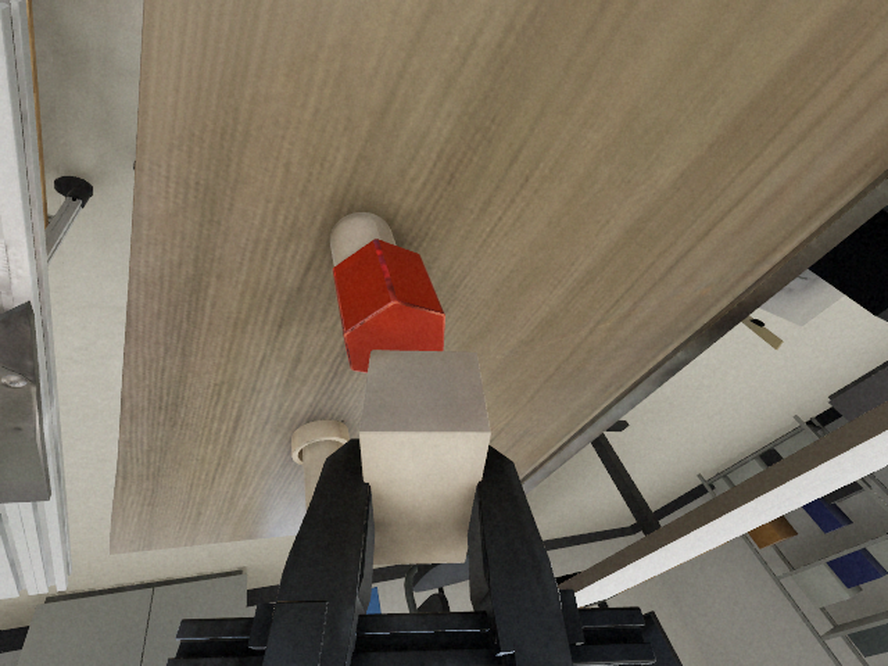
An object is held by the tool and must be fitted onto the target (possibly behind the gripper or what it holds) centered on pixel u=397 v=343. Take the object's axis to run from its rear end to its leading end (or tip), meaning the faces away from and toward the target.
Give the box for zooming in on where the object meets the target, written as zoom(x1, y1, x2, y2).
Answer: zoom(270, 260, 590, 580)
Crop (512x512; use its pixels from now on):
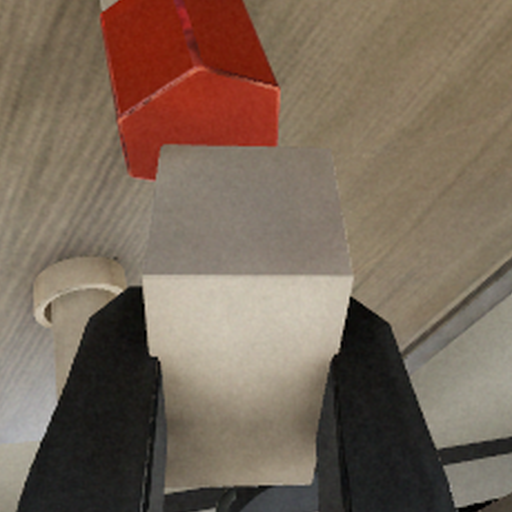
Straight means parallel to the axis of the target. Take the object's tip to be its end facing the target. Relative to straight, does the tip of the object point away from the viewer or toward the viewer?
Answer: away
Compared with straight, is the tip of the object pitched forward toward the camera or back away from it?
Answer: The tip is pitched back away from the camera.
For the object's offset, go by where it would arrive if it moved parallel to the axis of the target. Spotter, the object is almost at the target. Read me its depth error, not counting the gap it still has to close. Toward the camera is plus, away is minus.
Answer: +2 mm
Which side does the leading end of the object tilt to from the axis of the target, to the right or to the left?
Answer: Right
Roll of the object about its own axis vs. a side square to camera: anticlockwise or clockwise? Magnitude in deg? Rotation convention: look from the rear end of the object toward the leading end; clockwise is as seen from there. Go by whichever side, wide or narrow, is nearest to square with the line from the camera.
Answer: 2 degrees clockwise
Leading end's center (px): [241, 265]
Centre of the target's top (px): [203, 133]
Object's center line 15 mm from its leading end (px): [241, 329]
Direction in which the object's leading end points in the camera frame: [-0.05, -0.59, 0.80]
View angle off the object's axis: 49 degrees
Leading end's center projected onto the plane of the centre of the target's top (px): [202, 127]
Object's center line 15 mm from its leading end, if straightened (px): [261, 334]
